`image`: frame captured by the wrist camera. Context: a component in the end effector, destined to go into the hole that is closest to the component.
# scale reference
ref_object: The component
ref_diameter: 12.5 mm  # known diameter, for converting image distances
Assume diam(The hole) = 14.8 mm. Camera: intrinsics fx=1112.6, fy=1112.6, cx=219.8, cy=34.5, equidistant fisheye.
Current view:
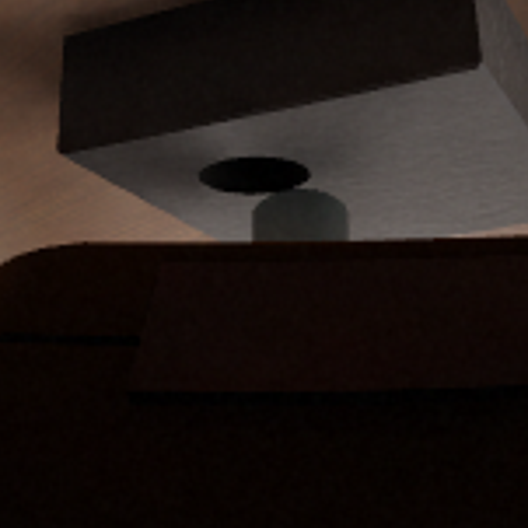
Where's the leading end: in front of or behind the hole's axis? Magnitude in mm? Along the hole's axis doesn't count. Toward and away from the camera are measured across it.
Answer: 0 mm
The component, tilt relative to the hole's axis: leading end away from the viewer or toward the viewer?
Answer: Away
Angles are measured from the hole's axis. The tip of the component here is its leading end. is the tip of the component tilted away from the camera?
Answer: yes
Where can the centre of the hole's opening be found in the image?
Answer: (254, 176)
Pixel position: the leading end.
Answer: (300, 211)
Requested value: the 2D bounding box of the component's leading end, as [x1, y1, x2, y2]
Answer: [252, 186, 347, 233]
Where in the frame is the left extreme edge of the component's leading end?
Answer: (252, 212)
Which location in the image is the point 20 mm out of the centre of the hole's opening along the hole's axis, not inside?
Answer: (256, 324)
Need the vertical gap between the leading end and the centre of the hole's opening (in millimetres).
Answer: 5 mm
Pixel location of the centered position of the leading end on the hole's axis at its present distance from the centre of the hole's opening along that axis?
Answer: (254, 212)
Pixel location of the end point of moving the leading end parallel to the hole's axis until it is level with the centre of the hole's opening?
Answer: (298, 175)
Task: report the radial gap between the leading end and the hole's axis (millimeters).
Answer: 6 mm
